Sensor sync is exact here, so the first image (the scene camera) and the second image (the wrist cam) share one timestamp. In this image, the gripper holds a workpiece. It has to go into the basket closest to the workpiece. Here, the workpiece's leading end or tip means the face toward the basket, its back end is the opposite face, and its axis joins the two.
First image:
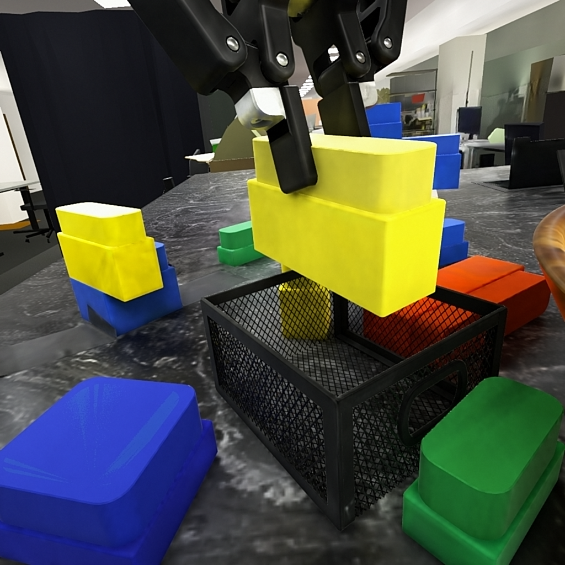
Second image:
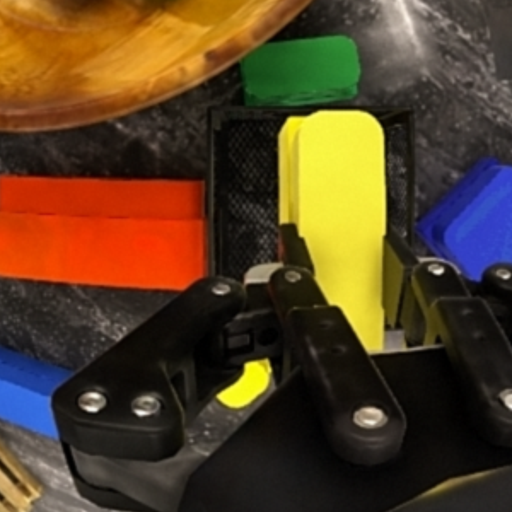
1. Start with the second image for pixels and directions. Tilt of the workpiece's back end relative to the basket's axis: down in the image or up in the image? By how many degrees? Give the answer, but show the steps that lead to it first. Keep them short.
Leading end at (315, 240)
50 mm back along its center line: (338, 251)
If it were straight, that would be at (333, 262)
The difference has a component of 10.9 px up in the image
At about 2.93 px/mm, that's 10.9 / 2.93 = 3.7 mm
Its back end leans asin(3.7 / 50) = 4° that way, so its leading end points down in the image
Answer: Up, 4°

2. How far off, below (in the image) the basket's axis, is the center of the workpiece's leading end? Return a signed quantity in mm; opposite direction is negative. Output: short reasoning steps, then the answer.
Leading end at (315, 240), basket at (313, 223)
Gap along the axis ≈ 16.6 mm
Pushed straight in, it lands at (311, 235)
Its miss has a component of 12.4 px down in the image
Scale that way ≈ 2.12 px/mm
Offset = 12.4 / 2.12 = 5.8 mm
Answer: 5.8
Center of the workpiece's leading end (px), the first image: (331, 267)
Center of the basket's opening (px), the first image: (338, 302)
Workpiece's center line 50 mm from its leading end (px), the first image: (329, 159)
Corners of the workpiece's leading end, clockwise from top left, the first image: (253, 249), (299, 235), (436, 291), (382, 318)
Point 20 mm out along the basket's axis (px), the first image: (337, 263)
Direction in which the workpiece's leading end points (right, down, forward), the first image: [0.07, 0.89, 0.45]
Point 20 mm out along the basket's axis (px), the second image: (319, 228)
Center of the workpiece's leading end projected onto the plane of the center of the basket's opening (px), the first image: (332, 298)

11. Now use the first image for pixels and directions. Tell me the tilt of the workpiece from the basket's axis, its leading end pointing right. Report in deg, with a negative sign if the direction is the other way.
-1
